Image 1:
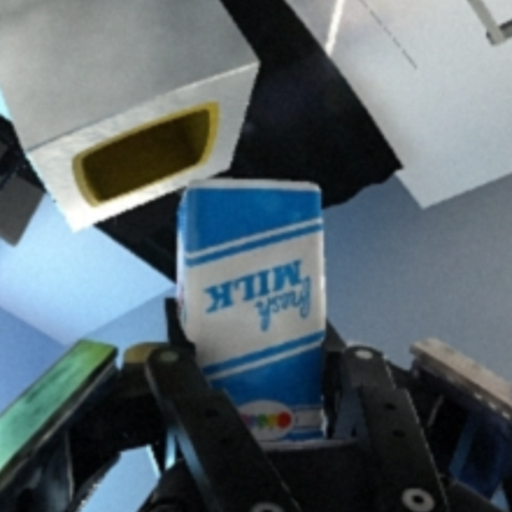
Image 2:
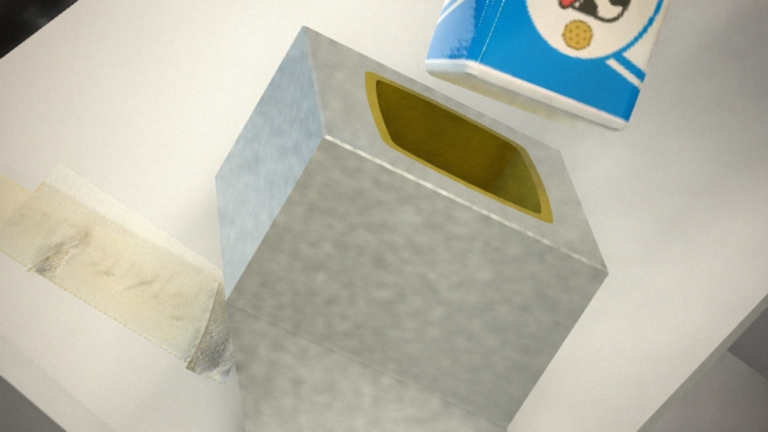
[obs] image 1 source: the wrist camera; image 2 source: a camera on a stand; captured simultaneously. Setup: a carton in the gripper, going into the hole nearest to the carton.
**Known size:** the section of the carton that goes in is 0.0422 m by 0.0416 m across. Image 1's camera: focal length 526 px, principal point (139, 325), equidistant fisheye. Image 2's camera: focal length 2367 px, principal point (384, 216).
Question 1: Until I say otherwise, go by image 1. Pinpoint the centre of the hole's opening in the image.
(148, 159)
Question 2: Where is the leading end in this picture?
(242, 195)
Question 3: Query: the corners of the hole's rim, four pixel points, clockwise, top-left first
(75, 156), (214, 103), (204, 162), (95, 206)
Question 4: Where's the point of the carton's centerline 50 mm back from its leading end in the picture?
(245, 357)
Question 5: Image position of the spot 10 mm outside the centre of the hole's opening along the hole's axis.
(160, 185)
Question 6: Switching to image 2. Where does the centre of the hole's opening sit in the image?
(457, 145)
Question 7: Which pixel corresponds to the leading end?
(520, 102)
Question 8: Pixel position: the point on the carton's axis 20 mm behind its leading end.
(549, 19)
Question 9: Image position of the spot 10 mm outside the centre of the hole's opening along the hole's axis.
(479, 111)
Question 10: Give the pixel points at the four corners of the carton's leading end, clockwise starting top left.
(418, 71), (464, 74), (627, 135), (571, 128)
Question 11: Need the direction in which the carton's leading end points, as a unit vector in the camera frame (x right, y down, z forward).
[-0.33, 0.94, -0.01]
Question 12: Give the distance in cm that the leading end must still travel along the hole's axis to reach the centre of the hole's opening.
2.3 cm
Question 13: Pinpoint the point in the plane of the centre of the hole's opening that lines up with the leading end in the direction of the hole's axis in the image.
(468, 185)
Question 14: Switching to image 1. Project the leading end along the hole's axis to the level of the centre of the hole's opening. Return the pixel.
(211, 135)
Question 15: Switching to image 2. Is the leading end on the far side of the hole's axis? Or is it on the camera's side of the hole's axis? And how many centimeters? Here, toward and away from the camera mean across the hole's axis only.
Camera's side, 2.1 cm
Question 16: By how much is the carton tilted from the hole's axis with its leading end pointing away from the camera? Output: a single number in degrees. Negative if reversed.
-20
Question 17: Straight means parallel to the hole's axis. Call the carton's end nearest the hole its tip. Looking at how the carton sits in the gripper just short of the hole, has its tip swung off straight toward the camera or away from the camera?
Its tip has swung 20° toward the camera.
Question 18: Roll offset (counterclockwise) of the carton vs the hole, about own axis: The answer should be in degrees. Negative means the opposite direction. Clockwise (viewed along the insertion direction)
-1
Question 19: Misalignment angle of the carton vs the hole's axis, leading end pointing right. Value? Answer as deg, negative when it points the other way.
12
